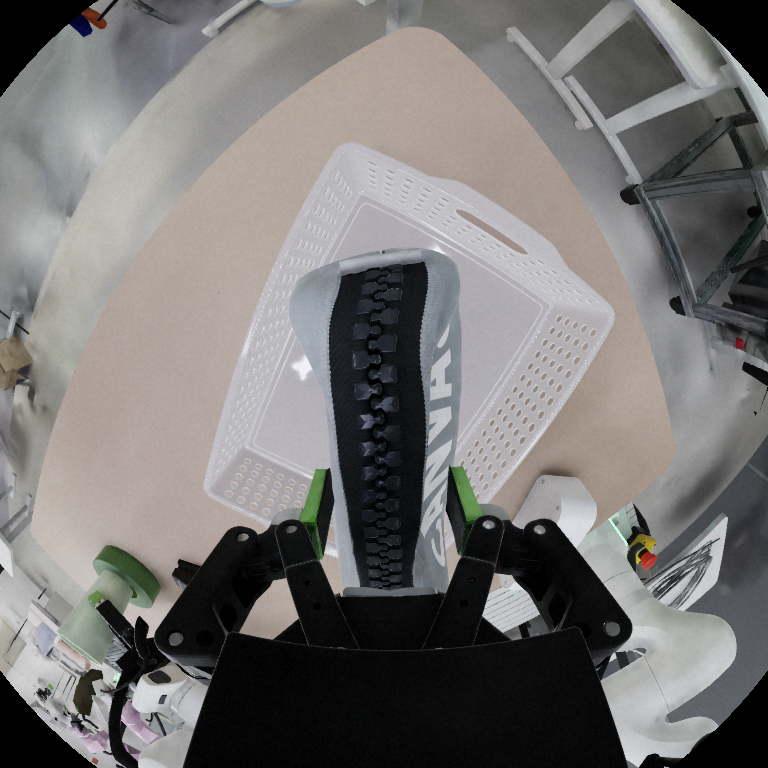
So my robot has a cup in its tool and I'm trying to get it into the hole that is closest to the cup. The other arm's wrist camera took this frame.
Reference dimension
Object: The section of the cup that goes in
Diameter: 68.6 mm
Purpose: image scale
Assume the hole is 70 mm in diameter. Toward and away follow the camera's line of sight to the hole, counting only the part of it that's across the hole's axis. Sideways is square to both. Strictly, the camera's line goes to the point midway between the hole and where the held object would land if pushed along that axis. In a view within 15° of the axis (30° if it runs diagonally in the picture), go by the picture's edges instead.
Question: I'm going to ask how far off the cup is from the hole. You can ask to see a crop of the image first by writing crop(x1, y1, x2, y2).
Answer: crop(60, 550, 160, 650)
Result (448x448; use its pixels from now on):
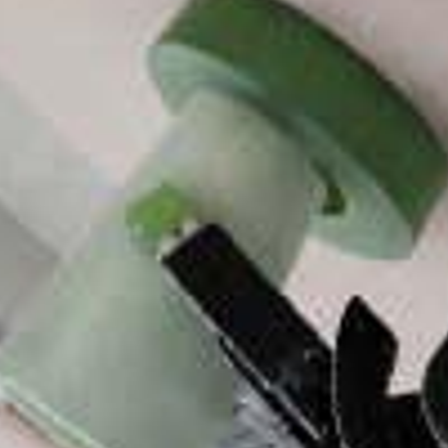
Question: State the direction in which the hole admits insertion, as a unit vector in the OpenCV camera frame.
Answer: [0.00, -0.34, 0.94]
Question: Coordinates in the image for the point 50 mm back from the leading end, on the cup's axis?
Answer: [205, 235]
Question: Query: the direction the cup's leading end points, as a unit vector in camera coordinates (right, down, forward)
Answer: [0.00, -0.36, 0.93]
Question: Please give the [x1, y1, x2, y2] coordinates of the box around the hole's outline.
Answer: [206, 100, 346, 216]
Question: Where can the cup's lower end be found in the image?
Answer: [261, 144]
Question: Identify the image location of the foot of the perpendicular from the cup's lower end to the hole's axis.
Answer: [273, 163]
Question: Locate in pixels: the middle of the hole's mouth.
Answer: [275, 160]
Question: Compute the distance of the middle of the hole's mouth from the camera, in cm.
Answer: 69.4 cm
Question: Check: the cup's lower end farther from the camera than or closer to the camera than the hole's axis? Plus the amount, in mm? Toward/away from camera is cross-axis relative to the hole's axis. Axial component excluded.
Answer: Unclear from this view: somewhere between 21.0 mm closer and 5.0 mm farther. A closer look or another angle would help.
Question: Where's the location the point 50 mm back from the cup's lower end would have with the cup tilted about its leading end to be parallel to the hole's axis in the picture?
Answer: [204, 233]
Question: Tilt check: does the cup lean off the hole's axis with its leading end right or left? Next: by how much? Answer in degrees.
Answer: Left, 0.6 degrees
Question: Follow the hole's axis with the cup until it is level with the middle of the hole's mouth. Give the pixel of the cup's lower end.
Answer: [263, 141]
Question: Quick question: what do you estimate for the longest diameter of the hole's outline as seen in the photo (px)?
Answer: 175 px
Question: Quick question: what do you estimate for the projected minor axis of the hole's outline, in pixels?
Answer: 50 px
